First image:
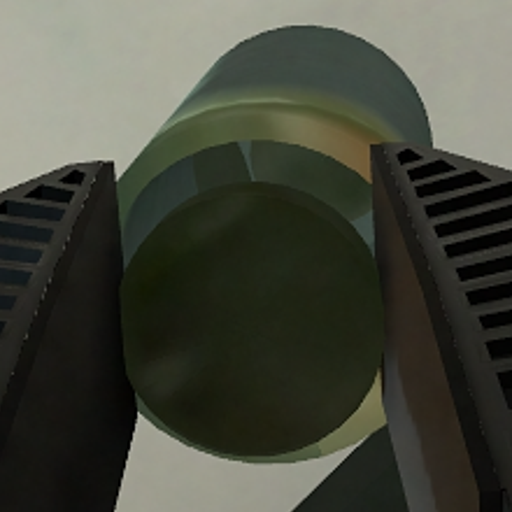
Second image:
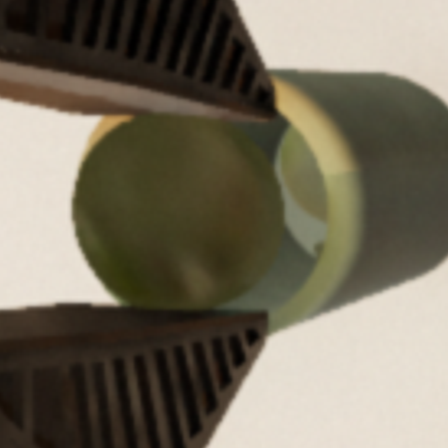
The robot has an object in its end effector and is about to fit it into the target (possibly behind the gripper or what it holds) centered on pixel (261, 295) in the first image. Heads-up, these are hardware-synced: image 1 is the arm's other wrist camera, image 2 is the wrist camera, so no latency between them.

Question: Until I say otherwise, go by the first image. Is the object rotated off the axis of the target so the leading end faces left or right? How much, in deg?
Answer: right, 1.7°
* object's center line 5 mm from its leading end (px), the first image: [250, 323]
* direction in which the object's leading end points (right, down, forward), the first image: [0.10, -0.15, 0.98]
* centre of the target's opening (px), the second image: [209, 207]
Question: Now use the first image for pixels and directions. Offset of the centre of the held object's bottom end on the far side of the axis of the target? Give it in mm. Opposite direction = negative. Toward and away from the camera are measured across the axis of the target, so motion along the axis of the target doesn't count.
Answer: 0
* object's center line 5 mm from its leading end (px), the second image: [172, 213]
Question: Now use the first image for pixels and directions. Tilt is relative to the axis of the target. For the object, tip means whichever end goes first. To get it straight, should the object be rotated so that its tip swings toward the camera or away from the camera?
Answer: Toward the camera
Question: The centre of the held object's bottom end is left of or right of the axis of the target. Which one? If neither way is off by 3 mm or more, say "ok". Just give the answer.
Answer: ok
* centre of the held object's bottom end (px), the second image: [192, 210]
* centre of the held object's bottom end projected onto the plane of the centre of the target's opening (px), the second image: [207, 207]
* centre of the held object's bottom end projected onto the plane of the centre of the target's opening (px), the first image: [261, 293]
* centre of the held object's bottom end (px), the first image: [256, 308]
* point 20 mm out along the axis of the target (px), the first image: [238, 371]
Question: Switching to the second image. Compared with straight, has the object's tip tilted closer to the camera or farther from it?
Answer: Closer to the camera.
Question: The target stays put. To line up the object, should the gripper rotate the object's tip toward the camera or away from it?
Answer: Rotate the tip 3.0° away from the camera.
